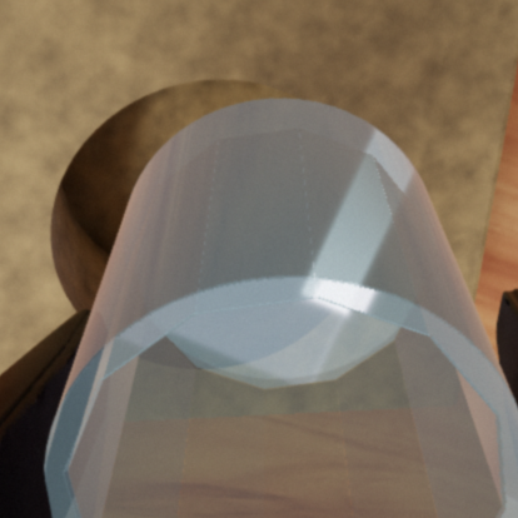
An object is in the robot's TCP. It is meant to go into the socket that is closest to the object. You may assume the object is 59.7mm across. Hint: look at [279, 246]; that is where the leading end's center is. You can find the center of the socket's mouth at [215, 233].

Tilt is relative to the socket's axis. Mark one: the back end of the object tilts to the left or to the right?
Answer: left

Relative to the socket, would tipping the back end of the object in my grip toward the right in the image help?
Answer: Yes

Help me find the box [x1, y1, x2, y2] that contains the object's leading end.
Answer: [122, 98, 434, 378]

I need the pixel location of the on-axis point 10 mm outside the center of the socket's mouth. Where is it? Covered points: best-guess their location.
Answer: [221, 256]

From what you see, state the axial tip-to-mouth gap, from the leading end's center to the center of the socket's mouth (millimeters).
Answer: 8.7

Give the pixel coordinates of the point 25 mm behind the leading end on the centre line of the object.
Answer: [282, 316]

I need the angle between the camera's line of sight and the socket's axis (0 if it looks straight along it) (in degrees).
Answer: 27

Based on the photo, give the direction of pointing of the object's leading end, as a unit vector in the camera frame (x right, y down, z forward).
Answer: [-0.02, -0.35, 0.93]

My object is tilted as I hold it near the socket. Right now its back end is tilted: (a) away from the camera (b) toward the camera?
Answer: b

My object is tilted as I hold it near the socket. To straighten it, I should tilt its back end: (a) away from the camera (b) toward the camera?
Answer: a

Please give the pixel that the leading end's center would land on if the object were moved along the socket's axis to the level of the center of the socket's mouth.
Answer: [271, 227]

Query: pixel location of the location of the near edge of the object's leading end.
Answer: [235, 103]
